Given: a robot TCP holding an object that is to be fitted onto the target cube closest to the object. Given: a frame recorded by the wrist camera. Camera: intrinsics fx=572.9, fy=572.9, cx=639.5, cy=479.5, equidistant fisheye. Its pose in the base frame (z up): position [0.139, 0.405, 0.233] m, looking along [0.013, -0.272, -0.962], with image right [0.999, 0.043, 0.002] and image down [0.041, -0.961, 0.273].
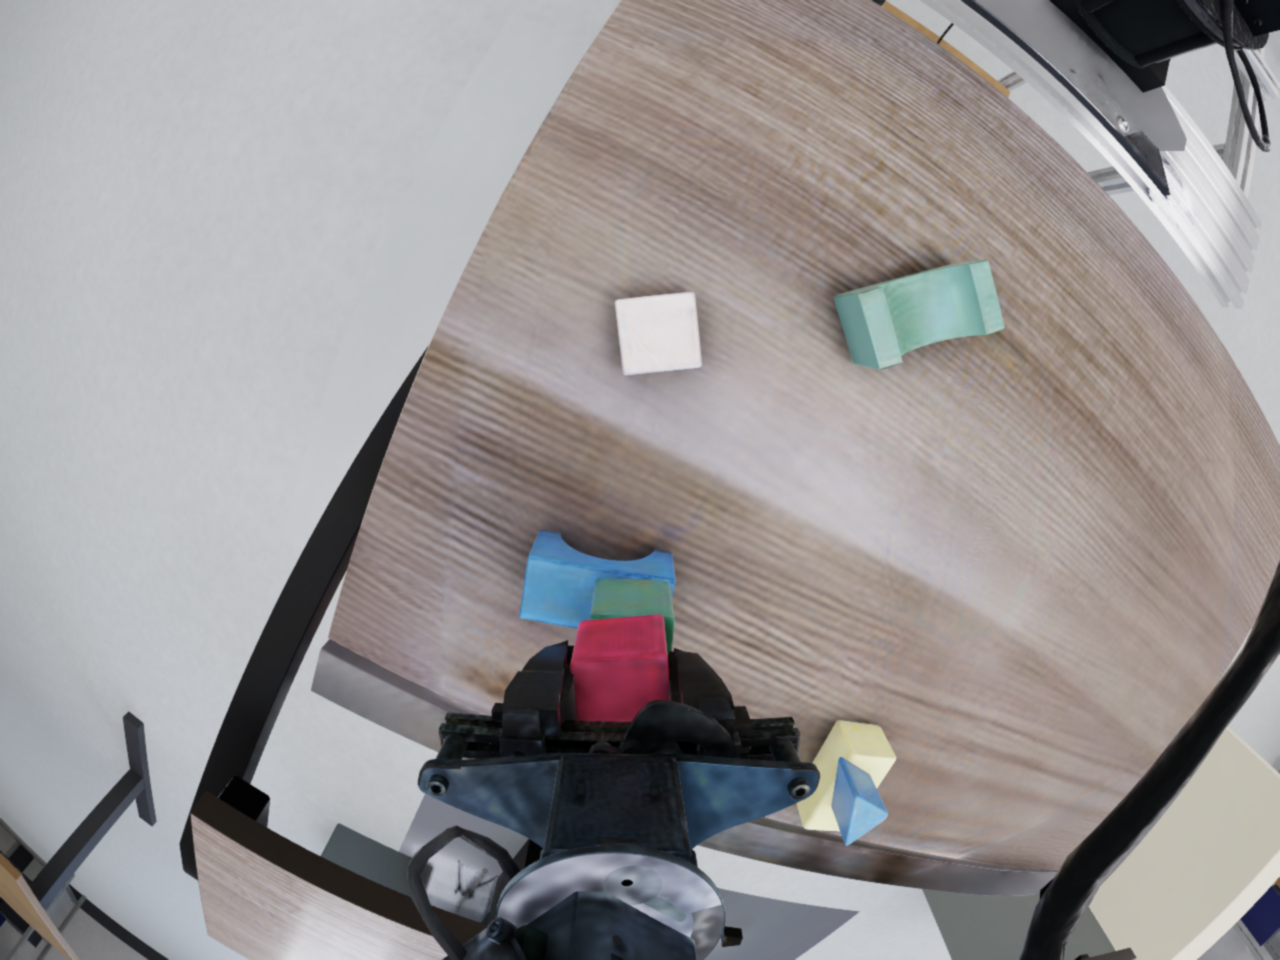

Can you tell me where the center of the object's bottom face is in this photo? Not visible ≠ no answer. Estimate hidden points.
(623, 653)

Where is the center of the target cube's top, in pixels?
(630, 651)

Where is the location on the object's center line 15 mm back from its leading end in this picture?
(623, 675)

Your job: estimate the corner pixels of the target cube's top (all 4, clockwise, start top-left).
(589, 613), (675, 616), (669, 685), (589, 682)

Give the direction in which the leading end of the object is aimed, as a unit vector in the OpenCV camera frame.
[-0.02, -0.21, 0.98]

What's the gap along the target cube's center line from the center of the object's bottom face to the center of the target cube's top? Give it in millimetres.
1.6 mm

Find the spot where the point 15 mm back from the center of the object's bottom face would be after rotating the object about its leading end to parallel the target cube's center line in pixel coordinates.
(622, 678)

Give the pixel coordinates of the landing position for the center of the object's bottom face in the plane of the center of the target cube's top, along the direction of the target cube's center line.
(623, 651)

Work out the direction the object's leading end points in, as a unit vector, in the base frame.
[-0.01, -0.06, -1.00]

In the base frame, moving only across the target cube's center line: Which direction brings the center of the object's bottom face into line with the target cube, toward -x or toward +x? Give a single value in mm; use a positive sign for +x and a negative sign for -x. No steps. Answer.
2.5

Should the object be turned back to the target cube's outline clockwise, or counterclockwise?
clockwise

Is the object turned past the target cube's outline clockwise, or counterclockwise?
counterclockwise

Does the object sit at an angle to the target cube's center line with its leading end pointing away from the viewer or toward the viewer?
Away

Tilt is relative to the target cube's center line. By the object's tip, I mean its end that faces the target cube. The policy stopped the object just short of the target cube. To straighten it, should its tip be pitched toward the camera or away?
Its tip should be pitched toward the camera.

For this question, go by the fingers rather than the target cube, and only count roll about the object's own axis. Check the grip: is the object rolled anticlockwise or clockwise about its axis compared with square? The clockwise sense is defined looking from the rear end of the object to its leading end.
Anticlockwise

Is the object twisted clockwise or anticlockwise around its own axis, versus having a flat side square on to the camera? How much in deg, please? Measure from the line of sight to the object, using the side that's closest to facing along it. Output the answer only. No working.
6° anticlockwise

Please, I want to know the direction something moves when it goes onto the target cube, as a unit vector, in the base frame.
[0.00, 0.00, -1.00]

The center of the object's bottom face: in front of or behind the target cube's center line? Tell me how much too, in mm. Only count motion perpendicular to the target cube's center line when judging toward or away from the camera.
0.2 mm behind

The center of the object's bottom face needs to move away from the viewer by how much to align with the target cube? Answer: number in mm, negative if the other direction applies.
-0.2

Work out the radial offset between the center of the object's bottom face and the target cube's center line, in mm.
2.5
